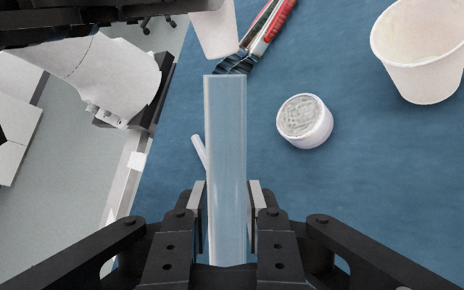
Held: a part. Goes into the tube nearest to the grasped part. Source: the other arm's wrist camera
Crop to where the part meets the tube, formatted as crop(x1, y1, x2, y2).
crop(200, 0, 300, 100)
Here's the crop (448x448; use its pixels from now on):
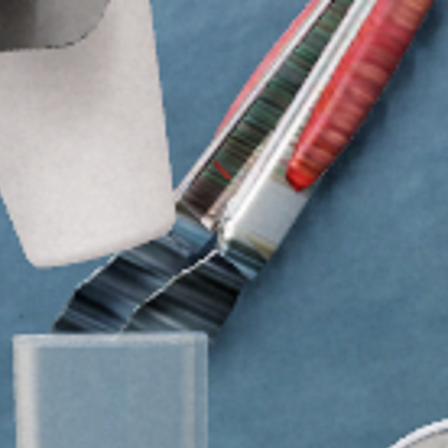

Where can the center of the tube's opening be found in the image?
[110, 333]

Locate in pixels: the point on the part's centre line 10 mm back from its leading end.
[76, 141]

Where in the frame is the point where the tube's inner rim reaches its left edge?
[23, 334]

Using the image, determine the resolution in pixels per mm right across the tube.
9.3

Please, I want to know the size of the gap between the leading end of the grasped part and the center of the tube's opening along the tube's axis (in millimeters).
8

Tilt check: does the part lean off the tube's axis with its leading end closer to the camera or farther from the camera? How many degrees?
11° farther

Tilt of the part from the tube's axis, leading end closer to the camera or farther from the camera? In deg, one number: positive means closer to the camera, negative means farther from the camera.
-11

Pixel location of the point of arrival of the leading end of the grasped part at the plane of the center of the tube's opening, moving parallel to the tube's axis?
[105, 334]

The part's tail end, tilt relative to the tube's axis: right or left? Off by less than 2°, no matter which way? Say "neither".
left

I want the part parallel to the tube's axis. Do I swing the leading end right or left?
left

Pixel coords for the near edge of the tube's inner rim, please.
[110, 333]

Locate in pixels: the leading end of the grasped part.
[103, 246]

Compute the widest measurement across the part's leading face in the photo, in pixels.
155

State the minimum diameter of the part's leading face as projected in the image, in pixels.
19
